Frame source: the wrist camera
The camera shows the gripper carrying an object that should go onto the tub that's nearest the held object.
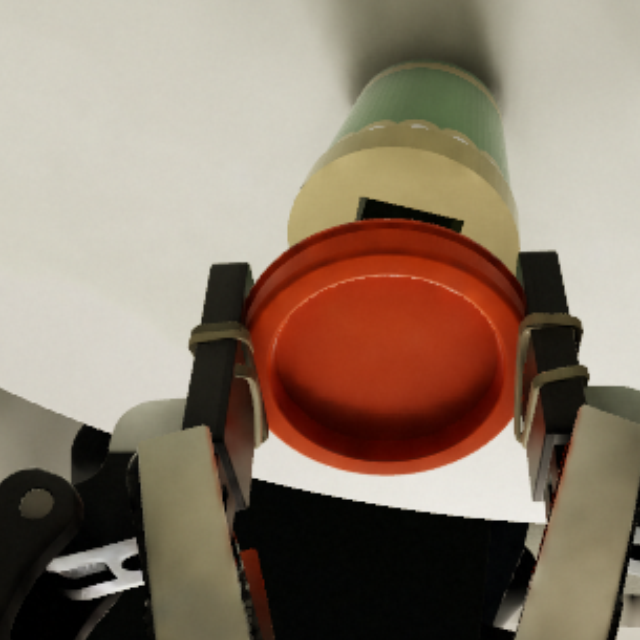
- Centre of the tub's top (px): [402, 249]
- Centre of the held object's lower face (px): [386, 348]
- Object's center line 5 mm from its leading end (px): [386, 366]
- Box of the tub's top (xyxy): [287, 147, 519, 336]
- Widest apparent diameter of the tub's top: 234 px
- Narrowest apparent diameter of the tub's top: 185 px
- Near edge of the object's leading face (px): [412, 219]
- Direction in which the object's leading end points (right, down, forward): [0.04, -0.55, 0.83]
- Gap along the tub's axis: 28 mm
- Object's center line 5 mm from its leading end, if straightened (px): [382, 368]
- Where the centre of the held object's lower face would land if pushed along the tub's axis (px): [406, 253]
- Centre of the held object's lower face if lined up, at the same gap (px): [381, 344]
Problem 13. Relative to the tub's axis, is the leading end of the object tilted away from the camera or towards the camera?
Away
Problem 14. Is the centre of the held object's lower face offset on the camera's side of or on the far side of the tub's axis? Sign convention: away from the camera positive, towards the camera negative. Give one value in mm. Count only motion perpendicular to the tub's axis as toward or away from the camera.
1
